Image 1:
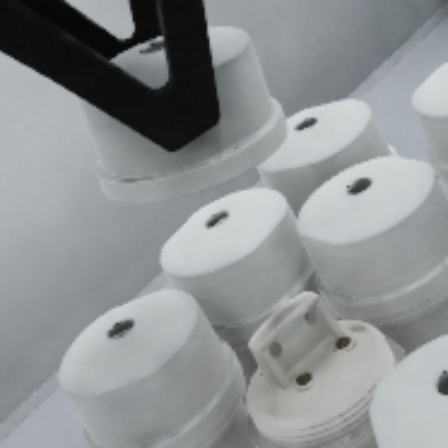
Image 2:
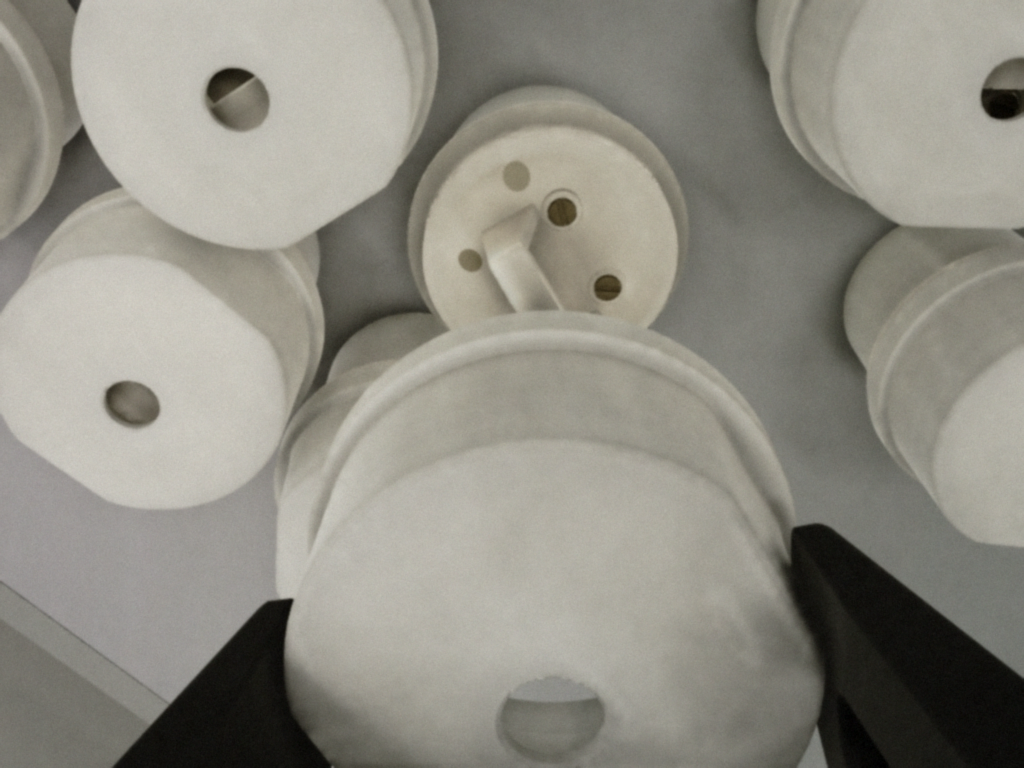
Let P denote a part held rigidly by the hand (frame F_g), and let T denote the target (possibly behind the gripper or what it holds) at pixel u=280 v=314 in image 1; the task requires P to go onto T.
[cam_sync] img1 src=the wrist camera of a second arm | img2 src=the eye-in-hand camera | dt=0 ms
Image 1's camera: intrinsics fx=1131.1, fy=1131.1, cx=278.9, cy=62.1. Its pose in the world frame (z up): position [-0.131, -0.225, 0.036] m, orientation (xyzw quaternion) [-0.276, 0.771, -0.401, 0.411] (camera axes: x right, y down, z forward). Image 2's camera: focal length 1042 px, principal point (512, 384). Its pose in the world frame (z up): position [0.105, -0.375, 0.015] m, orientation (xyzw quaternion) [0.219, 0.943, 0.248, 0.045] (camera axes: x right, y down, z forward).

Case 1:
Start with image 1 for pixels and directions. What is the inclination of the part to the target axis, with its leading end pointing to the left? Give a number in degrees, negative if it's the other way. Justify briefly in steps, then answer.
Leading end at (195, 156)
30 mm back along its center line: (158, 50)
If it were straight, that would be at (143, 58)
The difference has a component of 17.4 px to the right
At about 4.0 px/mm, that's 17.4 / 4.0 = 4.4 mm
Its tail end leans asin(4.4 / 30) = 8° that way, so its leading end points to the left
Answer: 8
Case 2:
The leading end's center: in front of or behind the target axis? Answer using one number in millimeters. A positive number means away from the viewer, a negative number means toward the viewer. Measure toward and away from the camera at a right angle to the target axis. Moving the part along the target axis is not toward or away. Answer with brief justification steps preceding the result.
Image 1: leading end at (195, 156), target at (280, 314)
Image 2: leading end at (550, 532), target at (544, 320)
Let g be the gap along the axis, d the offset away from image 1's camera, and s the offset to the right in image 1
s ≈ -0.1 mm
In image 1 it looks 45.7 mm out along the axis: 0.86 g + 0.52 d = 45.7
In image 2 it looks -2.1 mm across the axis (right is positive): -1.0 d - 0.01 s = -2.1
Solving: g = 51.9 mm, d = 2.1 mm
Answer: 2.1
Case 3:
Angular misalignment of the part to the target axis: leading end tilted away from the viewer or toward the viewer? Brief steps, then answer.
If it were straight, the part would be seen about 68° from end-on
It's seen about 70° from end-on
Its tail end leans 70 - 68 = 2° away from the viewer, so its leading end points toward the viewer
Answer: Toward
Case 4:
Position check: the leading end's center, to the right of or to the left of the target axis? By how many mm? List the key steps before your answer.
Leading end at (195, 156), target at (280, 314)
Gap along the axis ≈ 52.1 mm
Pushed straight on, it lands at (278, 311)
Its miss has a component of 0.5 px to the left
Scale that way ≈ 3.66 px/mm
Offset = 0.5 / 3.66 = 0.1 mm
Answer: Left, 0.1 mm
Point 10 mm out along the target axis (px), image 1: (265, 286)
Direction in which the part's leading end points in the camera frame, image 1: [0.29, 0.91, 0.29]
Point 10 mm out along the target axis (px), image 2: (548, 350)
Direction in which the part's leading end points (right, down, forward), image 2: [0.03, -0.36, 0.93]
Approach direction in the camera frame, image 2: [-0.02, -0.49, 0.87]
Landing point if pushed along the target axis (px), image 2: (531, 322)
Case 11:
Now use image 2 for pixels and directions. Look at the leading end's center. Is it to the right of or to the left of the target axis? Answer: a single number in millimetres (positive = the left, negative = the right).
2.1
